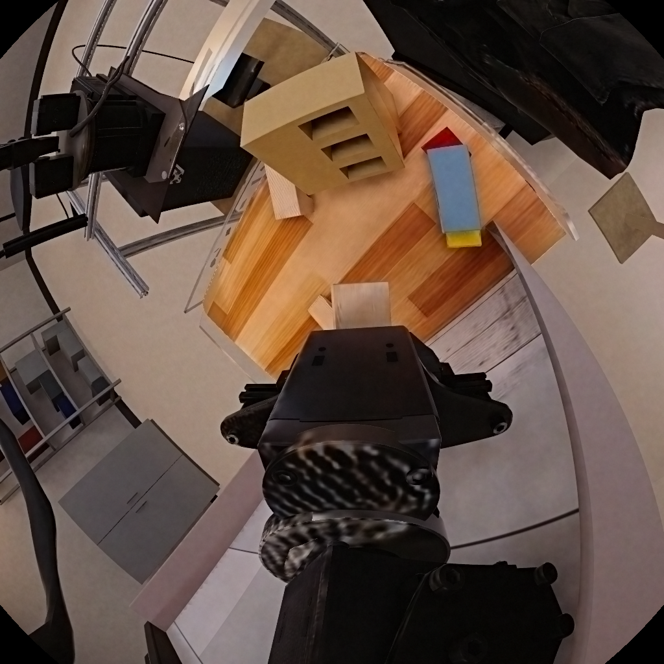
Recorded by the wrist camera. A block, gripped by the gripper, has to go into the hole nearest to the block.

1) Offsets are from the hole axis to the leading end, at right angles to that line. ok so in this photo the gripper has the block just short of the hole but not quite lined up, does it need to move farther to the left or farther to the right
farther to the right
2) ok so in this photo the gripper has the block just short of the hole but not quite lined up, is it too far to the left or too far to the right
too far to the left
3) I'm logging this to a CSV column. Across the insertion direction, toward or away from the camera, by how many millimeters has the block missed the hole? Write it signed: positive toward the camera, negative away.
3
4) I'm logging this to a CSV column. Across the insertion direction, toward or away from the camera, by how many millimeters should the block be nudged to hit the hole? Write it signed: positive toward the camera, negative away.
-3
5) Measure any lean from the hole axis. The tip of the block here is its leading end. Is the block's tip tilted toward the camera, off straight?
Yes.
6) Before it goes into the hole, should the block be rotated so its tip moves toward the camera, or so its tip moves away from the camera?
It should be rotated so its tip moves away from the camera.
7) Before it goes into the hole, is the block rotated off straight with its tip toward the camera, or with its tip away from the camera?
It's rotated with its tip toward the camera.
